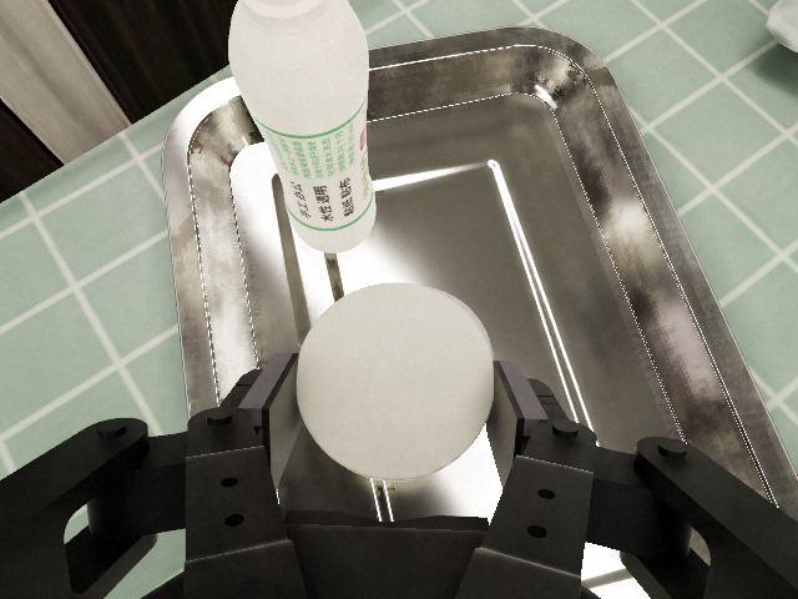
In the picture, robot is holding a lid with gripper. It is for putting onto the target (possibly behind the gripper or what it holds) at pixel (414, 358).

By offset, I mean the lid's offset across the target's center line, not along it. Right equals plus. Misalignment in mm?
-5.6 mm
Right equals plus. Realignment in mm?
5.6 mm
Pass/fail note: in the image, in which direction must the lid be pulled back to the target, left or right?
Right
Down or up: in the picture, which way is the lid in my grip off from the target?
down
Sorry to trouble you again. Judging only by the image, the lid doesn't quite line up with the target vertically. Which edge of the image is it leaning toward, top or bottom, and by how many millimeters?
Bottom, 7.5 mm
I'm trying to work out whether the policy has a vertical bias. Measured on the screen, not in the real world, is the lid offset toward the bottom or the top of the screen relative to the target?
Bottom
